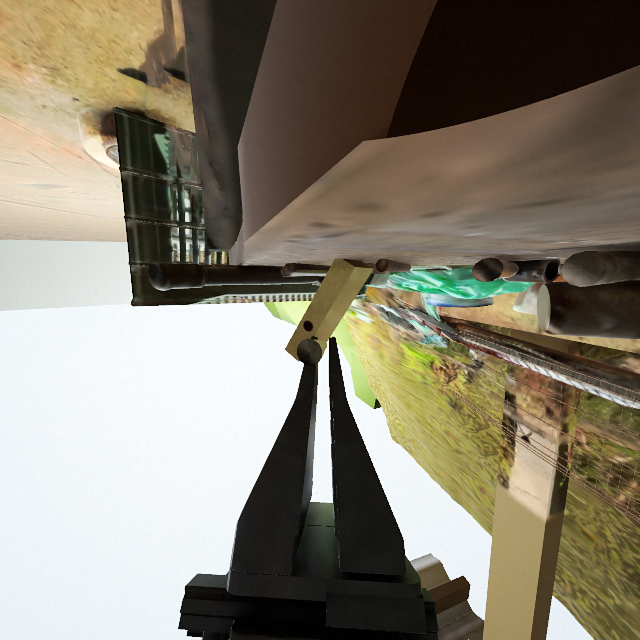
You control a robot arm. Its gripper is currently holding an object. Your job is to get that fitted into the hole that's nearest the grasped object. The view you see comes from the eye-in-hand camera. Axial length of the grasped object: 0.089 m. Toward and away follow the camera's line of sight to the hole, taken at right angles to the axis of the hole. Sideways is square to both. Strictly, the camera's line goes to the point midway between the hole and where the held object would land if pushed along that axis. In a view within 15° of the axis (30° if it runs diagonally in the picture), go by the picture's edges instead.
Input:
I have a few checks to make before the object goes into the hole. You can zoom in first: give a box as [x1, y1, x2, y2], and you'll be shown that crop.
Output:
[260, 300, 370, 410]
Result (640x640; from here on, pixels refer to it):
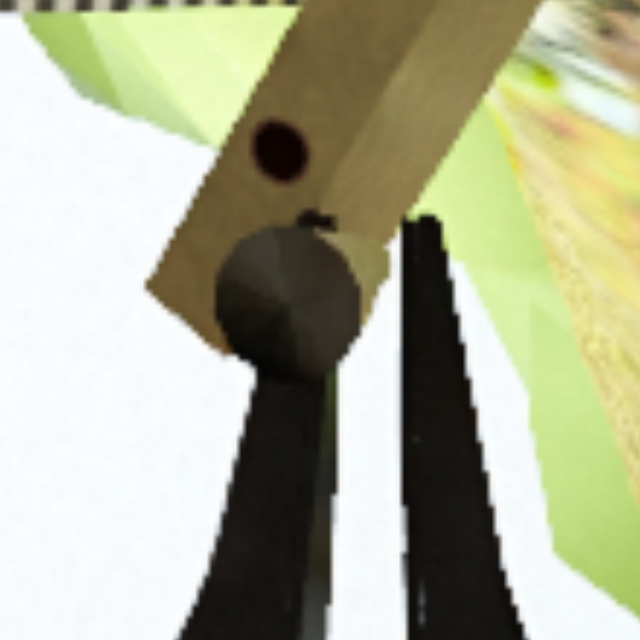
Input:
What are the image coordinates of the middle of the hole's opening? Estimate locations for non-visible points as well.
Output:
(280,151)
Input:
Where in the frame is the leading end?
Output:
(364,264)
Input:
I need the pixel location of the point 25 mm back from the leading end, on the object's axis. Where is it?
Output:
(354,269)
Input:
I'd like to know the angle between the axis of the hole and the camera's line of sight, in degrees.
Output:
31.2
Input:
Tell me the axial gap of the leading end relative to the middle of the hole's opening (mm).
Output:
11.2
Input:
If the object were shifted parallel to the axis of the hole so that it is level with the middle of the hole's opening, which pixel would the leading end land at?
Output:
(410,237)
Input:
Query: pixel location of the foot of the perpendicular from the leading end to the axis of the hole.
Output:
(226,170)
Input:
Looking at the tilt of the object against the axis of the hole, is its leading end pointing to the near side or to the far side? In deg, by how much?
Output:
27.9° to the far side
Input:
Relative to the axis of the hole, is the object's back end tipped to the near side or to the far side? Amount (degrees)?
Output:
27.9° to the near side
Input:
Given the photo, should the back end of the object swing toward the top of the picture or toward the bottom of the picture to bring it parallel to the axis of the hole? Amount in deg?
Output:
2.8° down
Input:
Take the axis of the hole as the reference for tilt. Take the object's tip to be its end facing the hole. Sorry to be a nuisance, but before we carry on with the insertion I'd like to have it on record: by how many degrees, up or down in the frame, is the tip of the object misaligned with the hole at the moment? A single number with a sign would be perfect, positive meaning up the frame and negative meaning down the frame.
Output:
-2.8°
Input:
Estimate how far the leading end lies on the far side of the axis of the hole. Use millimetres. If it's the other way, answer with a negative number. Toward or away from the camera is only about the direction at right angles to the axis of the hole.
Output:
-10.1
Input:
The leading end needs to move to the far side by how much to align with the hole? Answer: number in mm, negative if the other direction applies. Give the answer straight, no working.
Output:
10.1
